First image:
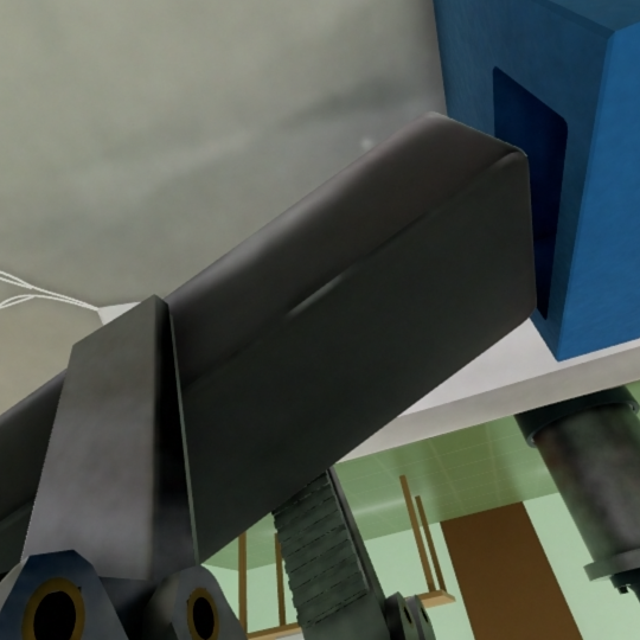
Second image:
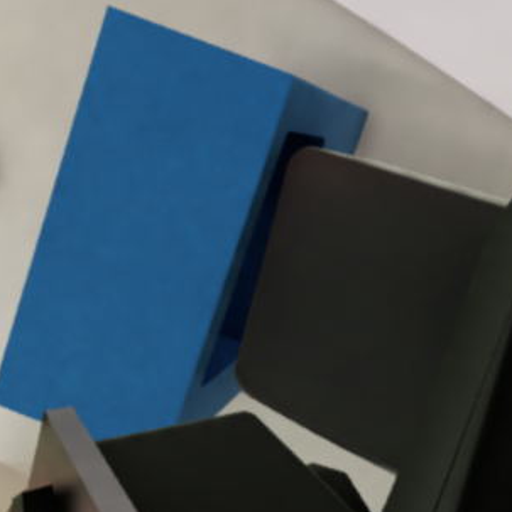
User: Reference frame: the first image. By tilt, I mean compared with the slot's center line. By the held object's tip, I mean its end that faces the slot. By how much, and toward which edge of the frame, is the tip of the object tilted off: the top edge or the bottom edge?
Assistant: 17° toward the top edge

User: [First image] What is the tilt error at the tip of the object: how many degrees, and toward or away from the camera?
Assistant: 10° away from the camera
